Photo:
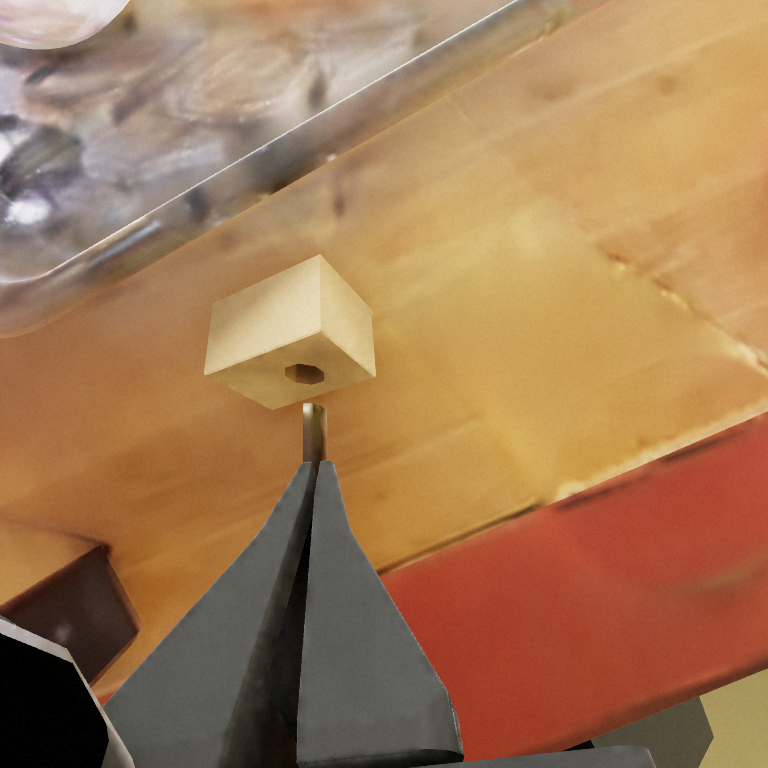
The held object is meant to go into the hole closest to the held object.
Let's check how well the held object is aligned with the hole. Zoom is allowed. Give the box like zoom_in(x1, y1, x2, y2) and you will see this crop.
zoom_in(230, 330, 420, 520)
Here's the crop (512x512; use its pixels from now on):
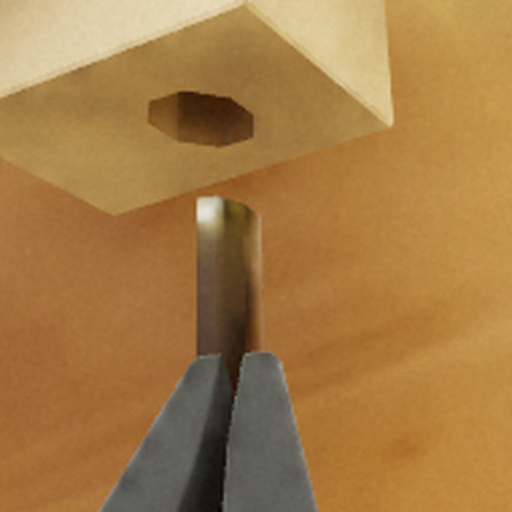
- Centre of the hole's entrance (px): (202, 120)
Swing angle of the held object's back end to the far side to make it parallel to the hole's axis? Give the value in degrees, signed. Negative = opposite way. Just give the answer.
1
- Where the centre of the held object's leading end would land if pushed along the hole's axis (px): (229, 119)
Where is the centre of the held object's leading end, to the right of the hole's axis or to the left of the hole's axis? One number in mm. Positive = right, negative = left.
3.2
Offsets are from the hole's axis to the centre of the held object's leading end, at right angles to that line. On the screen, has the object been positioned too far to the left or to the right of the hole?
It has been positioned too far to the right.
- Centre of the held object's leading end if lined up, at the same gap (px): (202, 209)
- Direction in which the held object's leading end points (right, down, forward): [-0.08, -0.87, 0.49]
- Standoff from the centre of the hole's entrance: 12.3 mm
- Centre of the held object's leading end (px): (229, 207)
